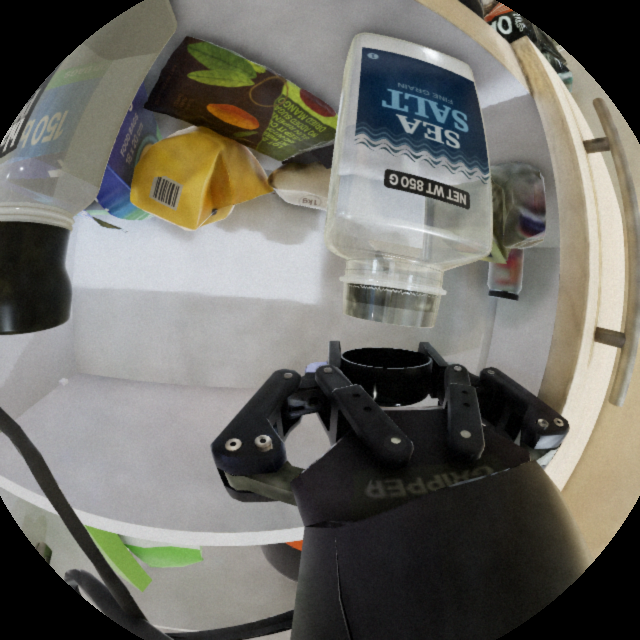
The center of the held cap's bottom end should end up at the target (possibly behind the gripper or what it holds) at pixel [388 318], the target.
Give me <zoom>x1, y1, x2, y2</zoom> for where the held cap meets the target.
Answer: <zoom>300, 280, 450, 430</zoom>
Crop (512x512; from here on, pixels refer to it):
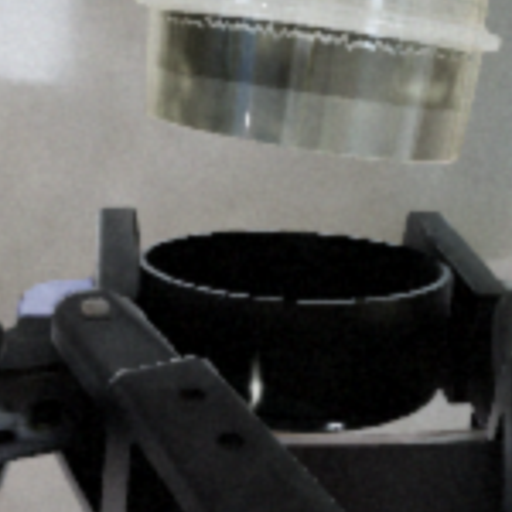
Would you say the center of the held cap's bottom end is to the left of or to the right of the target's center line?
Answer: Right
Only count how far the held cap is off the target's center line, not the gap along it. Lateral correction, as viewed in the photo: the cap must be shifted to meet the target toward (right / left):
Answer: Left
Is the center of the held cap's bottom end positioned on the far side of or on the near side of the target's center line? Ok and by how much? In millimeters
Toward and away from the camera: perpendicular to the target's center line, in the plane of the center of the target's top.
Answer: Hard to tell from this view: probably between 7.0 mm to the far side and 31.0 mm to the far side. A closer look or another angle would help.
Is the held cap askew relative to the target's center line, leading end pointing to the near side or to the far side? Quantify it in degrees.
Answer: 1 degree to the far side
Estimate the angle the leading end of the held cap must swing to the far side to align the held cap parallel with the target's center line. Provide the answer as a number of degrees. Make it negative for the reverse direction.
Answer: -1
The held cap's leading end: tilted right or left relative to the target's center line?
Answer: Left
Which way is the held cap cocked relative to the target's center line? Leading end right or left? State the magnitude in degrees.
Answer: 6 degrees left
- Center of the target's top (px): x=302, y=132
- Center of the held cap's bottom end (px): x=294, y=260
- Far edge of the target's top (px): x=304, y=120
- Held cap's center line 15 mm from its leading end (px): x=288, y=343
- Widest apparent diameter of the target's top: 318 px
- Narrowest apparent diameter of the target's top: 30 px
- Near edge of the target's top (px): x=297, y=150
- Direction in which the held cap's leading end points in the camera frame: [0.02, -1.00, -0.08]
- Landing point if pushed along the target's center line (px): x=315, y=127
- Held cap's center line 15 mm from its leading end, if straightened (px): x=279, y=342
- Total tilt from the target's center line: 6 degrees
